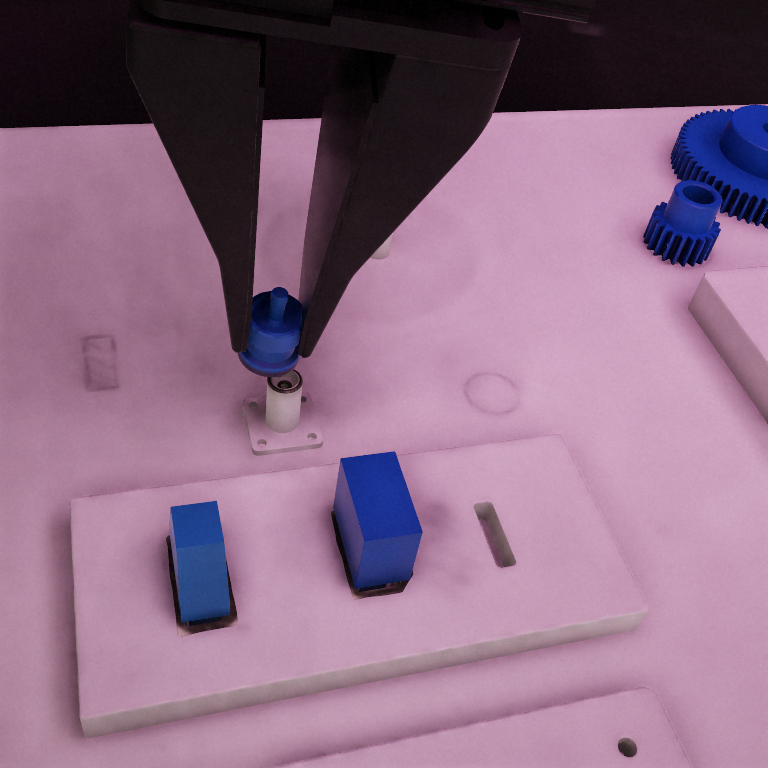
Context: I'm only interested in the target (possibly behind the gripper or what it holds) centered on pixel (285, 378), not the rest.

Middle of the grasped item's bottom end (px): (268, 353)
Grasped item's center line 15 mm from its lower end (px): (276, 313)
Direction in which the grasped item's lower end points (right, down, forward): [-0.21, 0.56, 0.80]
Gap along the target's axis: 7 mm
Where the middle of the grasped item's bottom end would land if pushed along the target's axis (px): (267, 373)

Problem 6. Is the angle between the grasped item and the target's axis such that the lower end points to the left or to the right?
Left

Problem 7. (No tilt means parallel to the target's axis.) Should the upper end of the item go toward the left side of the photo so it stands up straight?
Yes

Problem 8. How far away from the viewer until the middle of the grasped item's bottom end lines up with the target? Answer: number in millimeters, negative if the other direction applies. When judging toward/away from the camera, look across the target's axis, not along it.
-2

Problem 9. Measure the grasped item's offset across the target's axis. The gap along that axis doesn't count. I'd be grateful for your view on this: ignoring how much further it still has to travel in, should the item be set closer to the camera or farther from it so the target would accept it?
closer

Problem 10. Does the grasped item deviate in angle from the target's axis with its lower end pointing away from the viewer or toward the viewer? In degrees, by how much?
9° away

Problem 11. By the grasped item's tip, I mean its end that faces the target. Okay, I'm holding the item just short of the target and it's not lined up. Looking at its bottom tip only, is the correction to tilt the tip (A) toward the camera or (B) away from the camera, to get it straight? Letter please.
A

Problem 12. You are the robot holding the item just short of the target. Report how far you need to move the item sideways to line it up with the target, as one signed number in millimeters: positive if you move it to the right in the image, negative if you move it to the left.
+4 mm

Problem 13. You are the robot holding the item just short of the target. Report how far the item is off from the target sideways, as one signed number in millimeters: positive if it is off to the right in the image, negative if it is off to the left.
-4 mm
